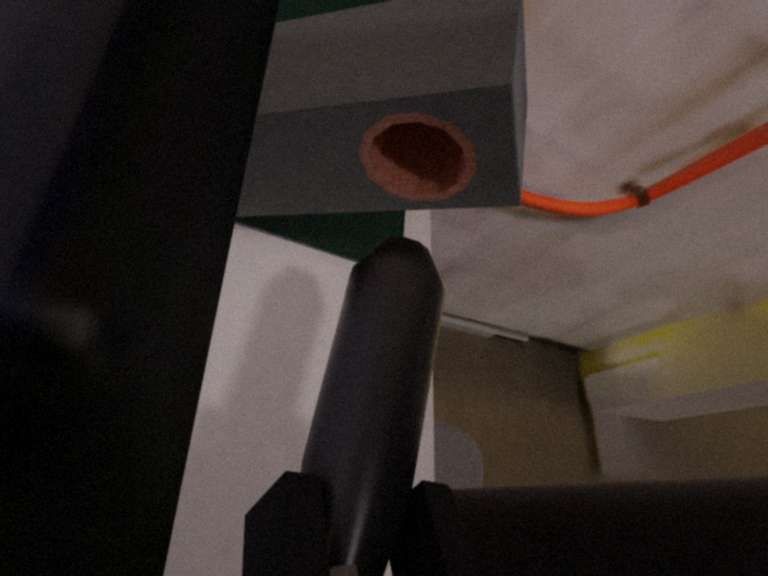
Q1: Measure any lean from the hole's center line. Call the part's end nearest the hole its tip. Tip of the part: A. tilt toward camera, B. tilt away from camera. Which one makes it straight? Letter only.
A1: B

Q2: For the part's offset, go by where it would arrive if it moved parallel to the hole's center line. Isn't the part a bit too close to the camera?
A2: No

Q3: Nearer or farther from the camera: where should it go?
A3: nearer
